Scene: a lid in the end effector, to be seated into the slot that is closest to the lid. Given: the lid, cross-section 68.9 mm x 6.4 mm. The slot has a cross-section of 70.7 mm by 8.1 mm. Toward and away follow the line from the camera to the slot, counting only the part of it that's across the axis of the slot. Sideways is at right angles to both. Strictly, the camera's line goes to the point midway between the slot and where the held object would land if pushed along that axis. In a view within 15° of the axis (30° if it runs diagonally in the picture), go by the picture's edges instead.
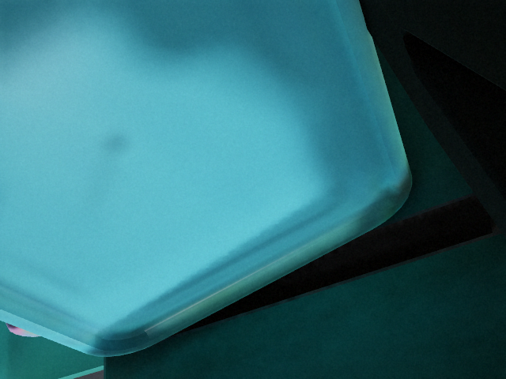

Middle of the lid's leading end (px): (258, 275)
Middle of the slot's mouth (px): (309, 271)
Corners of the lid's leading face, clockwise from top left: (131, 327), (382, 193), (398, 219), (138, 356)
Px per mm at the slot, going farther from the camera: 4.5
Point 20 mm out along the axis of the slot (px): (269, 227)
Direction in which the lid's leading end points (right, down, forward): [0.35, 0.45, 0.82]
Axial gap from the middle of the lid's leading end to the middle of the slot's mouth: 2 mm
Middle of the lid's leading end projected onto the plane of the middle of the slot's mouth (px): (262, 279)
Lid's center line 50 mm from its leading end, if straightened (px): (106, 137)

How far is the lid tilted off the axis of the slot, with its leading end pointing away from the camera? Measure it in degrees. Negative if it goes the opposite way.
4.2

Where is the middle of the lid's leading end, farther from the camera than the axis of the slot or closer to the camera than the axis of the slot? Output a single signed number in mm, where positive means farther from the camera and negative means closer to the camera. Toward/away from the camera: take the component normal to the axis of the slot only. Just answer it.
6

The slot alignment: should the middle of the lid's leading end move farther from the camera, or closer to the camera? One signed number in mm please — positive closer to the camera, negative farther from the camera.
6

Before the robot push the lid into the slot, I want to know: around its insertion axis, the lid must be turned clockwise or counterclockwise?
Clockwise

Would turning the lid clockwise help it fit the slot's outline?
Yes.
